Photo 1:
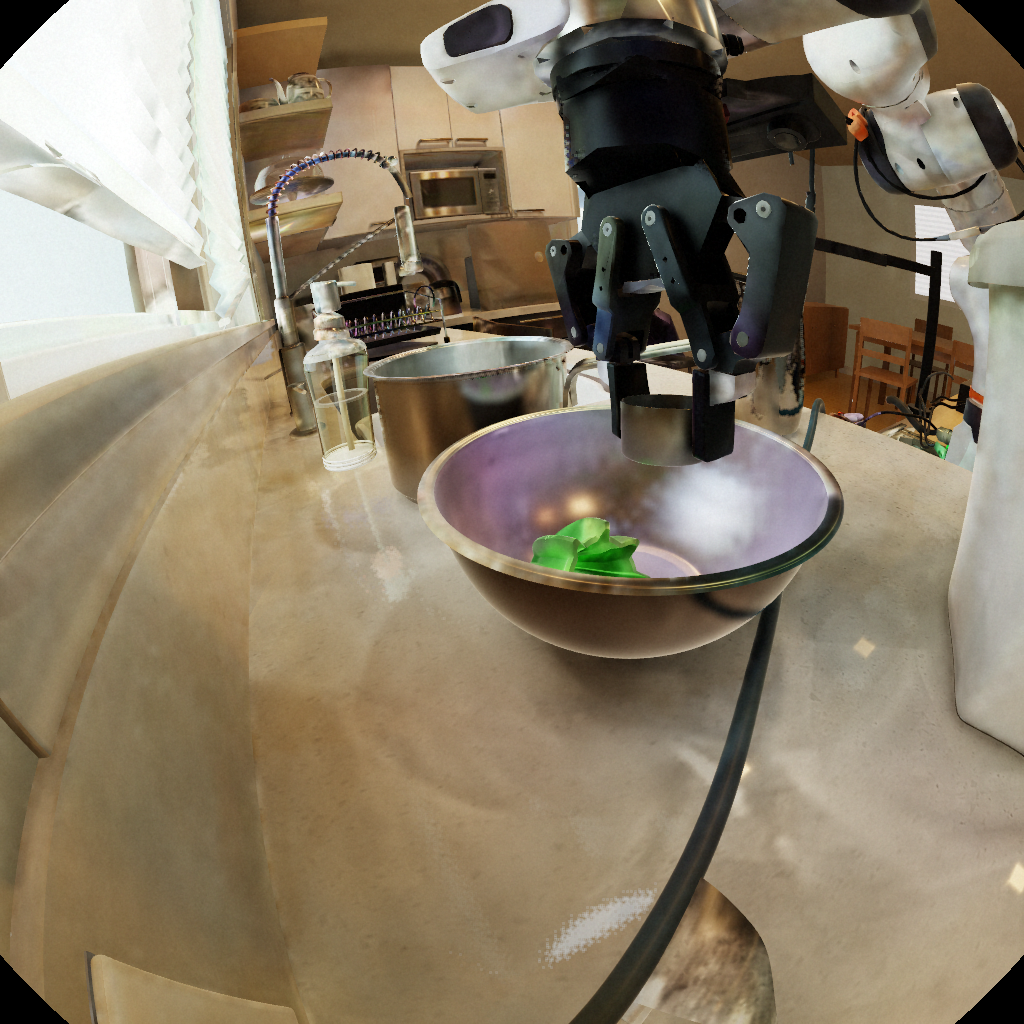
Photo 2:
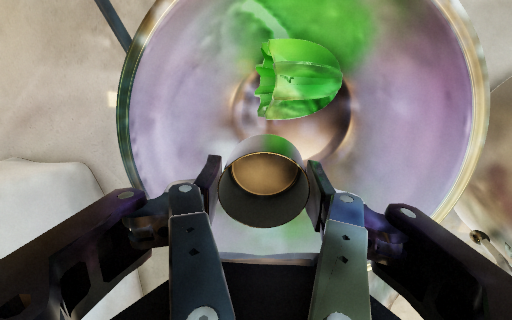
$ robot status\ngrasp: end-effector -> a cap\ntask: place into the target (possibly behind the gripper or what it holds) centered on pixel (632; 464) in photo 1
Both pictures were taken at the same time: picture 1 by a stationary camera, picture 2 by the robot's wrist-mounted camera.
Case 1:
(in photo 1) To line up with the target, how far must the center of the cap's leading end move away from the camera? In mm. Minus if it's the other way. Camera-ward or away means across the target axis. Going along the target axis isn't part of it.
0.6
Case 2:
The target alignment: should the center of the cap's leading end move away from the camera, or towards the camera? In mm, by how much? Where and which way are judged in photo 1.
0.6 mm away
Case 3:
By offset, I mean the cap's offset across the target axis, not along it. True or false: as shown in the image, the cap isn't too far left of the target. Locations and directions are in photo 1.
True
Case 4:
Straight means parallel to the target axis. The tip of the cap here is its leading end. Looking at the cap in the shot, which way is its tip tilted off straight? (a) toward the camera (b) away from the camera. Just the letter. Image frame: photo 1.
a
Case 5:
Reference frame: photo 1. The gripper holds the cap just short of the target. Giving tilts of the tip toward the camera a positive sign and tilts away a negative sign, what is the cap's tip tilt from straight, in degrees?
+7°
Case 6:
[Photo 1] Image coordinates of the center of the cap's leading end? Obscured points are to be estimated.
[665, 454]
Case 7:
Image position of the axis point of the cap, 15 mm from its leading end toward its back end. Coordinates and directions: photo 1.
[665, 423]
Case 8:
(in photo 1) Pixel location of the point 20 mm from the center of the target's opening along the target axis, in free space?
[632, 423]
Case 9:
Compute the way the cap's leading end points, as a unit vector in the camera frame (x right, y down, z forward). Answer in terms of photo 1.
[0.07, 0.92, 0.38]
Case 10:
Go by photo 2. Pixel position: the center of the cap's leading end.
[264, 167]
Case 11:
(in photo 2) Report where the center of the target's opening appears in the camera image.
[287, 148]
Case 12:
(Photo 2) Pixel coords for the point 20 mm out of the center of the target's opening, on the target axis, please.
[287, 161]
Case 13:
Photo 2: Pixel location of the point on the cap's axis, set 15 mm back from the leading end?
[265, 181]
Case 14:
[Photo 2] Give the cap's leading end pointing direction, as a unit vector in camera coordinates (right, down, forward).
[0.02, -0.43, 0.90]
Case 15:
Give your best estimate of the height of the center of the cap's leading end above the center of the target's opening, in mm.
5.4
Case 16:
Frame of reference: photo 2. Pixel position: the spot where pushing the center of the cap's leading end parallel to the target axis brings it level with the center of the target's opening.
[265, 163]
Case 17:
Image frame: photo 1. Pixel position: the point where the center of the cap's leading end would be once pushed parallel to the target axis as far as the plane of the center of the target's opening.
[664, 465]
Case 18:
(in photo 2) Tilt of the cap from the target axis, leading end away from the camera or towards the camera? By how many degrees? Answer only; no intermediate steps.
5° towards
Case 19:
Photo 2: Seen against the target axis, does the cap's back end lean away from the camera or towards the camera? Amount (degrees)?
5° away
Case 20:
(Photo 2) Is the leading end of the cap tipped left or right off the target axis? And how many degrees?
5° left
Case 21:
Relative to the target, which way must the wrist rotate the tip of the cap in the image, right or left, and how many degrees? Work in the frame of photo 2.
Right, 5 degrees
